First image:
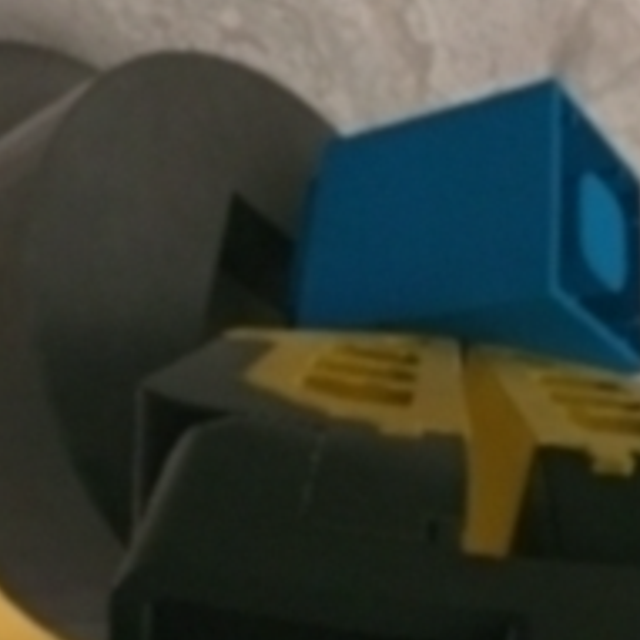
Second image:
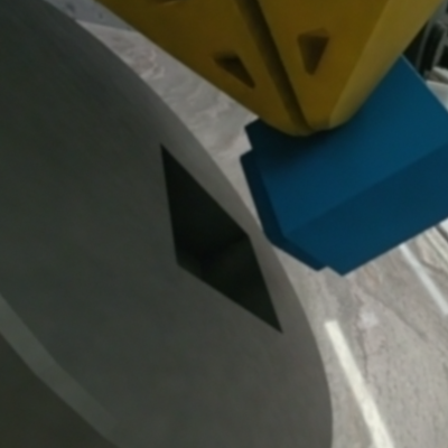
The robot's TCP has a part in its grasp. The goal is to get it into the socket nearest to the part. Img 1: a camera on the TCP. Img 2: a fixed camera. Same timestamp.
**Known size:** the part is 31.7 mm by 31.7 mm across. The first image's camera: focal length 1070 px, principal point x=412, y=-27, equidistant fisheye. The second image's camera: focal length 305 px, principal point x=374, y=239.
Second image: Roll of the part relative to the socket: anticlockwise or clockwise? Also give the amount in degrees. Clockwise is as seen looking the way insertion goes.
anticlockwise, 9°

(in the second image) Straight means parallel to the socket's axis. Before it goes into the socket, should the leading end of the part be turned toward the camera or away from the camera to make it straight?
toward

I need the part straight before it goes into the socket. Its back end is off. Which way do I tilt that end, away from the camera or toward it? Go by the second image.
Away from the camera.

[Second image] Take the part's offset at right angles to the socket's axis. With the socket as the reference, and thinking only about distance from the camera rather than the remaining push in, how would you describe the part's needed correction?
Closer to the camera
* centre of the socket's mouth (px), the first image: x=292, y=337
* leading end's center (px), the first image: x=347, y=282
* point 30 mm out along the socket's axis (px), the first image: x=445, y=278
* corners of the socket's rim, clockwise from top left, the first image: x=233, y=189, x=373, y=303, x=354, y=483, x=189, y=379
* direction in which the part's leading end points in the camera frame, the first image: [-0.84, 0.30, 0.45]
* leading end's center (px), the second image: x=281, y=218
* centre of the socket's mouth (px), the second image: x=225, y=244
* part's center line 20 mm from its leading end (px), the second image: x=349, y=179
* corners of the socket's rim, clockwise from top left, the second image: x=159, y=141, x=248, y=235, x=283, y=334, x=176, y=264
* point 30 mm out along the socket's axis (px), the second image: x=338, y=183
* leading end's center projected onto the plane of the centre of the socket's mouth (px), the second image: x=232, y=244
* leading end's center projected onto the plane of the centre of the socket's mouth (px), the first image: x=282, y=308
